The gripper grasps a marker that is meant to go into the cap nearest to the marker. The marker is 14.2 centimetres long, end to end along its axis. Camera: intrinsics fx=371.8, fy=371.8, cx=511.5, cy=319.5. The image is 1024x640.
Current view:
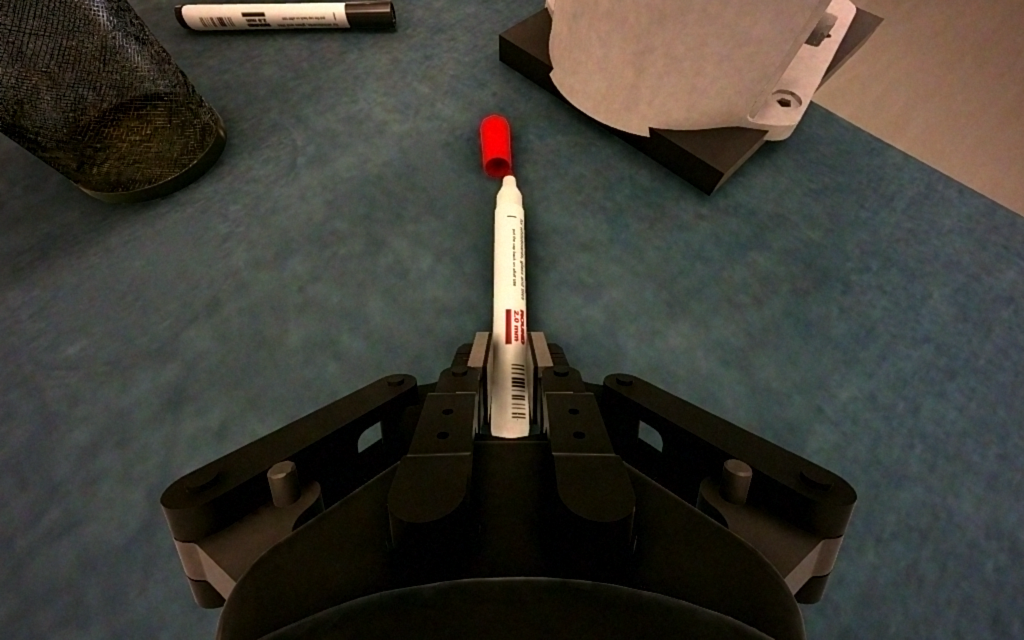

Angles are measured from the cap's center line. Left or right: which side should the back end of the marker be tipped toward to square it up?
Right

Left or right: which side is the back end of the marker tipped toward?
Left

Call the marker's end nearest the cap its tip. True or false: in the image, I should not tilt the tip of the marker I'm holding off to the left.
False

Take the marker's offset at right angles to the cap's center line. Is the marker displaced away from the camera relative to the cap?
No

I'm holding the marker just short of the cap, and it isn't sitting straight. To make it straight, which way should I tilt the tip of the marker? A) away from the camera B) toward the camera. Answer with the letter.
A

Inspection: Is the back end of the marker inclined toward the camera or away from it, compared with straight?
The back end is inclined 3° away from the camera.

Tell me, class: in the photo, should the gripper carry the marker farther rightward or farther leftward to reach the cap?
It should carry it farther leftward.

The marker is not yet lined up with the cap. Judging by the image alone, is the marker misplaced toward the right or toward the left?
Toward the right

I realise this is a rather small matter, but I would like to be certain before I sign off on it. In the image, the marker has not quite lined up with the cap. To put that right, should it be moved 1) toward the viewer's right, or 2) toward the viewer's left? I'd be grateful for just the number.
2
